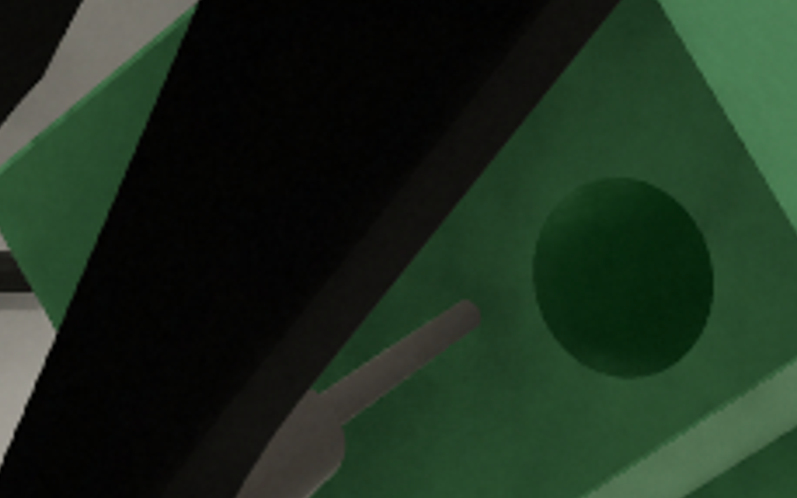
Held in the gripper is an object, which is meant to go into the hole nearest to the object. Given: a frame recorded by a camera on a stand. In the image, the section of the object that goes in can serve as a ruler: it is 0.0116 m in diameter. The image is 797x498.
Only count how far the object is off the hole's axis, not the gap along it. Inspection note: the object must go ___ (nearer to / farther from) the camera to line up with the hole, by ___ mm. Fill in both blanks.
Nearer to, 11 mm

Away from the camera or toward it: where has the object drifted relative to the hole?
Away from it

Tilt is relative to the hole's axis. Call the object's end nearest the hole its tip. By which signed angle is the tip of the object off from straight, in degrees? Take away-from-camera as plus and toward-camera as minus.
-9°

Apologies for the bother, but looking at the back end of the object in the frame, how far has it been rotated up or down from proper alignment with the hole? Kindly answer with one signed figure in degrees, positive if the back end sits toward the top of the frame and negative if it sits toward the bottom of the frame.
-12°

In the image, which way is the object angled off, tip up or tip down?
Tip up
